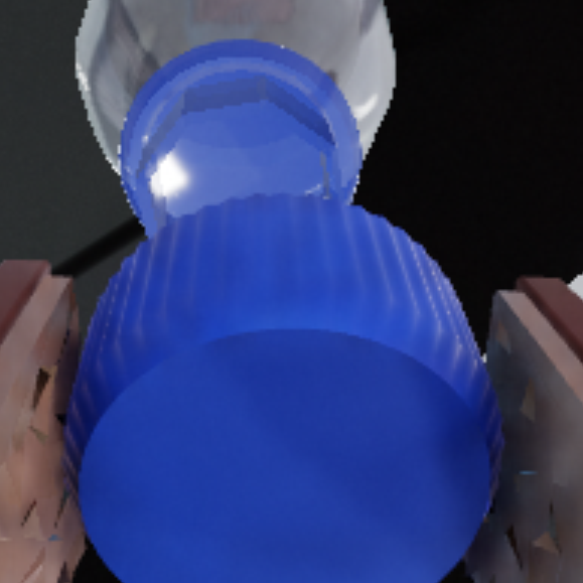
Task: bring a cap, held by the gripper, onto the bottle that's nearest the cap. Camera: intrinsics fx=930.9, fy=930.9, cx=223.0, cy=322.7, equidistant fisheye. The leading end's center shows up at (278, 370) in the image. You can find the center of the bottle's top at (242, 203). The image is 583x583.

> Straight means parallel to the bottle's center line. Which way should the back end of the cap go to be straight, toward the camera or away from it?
Toward the camera, by 3°.
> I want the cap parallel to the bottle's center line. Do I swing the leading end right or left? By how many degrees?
Left, 1°
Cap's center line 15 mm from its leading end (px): (285, 495)
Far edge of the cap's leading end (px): (285, 512)
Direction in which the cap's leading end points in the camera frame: [0.01, -0.51, 0.86]
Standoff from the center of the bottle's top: 37.2 mm
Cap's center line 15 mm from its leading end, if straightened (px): (288, 487)
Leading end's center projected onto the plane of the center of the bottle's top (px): (262, 203)
